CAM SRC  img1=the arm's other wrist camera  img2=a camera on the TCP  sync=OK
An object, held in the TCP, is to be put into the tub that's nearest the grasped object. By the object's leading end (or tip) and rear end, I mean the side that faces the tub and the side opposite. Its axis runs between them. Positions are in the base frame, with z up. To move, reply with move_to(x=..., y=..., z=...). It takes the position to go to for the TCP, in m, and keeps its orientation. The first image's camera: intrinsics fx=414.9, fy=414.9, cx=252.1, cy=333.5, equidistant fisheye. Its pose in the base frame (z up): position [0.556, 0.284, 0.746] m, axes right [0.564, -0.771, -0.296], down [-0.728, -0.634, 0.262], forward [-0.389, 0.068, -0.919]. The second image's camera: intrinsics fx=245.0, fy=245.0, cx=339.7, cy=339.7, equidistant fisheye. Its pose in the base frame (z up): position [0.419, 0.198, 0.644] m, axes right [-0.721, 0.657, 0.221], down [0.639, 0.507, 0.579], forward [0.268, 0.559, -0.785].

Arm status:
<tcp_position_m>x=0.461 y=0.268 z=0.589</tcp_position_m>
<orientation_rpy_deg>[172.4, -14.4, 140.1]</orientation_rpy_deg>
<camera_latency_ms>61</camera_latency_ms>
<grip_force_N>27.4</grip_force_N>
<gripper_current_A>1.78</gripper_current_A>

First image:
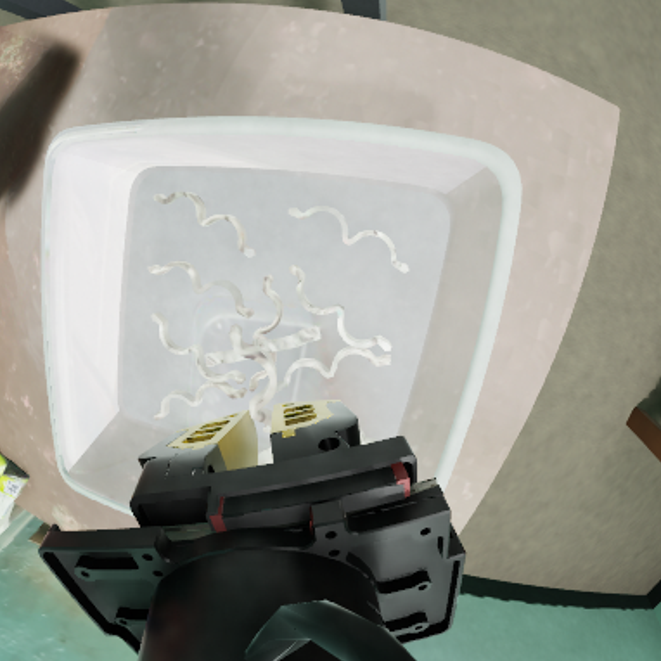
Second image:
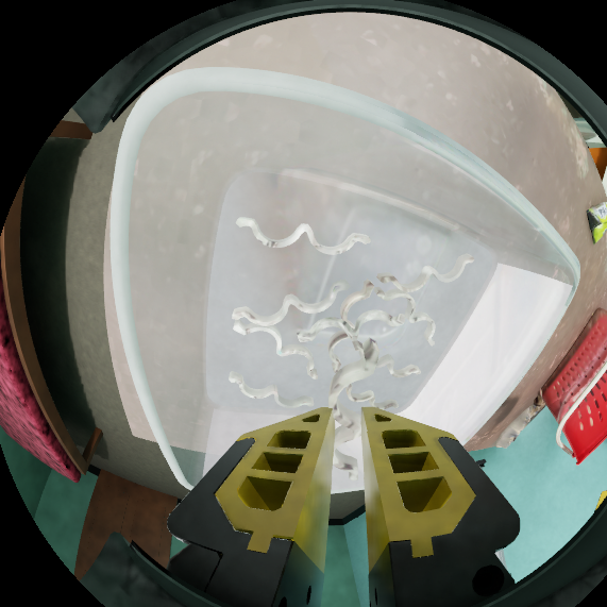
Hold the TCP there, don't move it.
move_to(x=0.461, y=0.268, z=0.589)
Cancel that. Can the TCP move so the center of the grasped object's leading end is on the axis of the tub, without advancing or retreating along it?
move_to(x=0.453, y=0.292, z=0.589)
